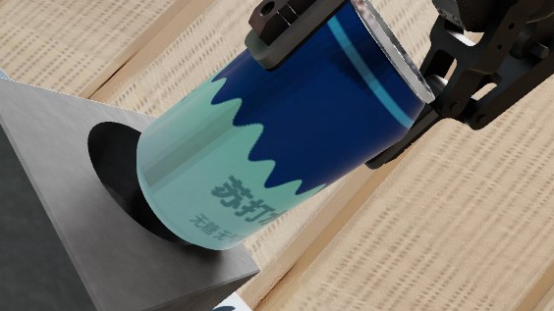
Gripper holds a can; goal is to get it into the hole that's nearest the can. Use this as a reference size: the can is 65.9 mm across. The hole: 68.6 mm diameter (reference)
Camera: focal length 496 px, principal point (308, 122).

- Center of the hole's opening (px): (152, 180)
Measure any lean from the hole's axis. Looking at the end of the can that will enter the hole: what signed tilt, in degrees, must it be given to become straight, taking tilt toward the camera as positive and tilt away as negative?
8°
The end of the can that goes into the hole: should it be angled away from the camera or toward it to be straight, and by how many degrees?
Toward the camera, 8°
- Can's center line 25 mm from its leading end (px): (223, 163)
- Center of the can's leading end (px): (183, 192)
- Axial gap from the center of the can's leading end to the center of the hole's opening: 6.1 mm
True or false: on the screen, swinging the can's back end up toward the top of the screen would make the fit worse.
False
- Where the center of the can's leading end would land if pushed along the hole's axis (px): (173, 200)
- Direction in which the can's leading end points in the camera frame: [-0.79, 0.55, 0.28]
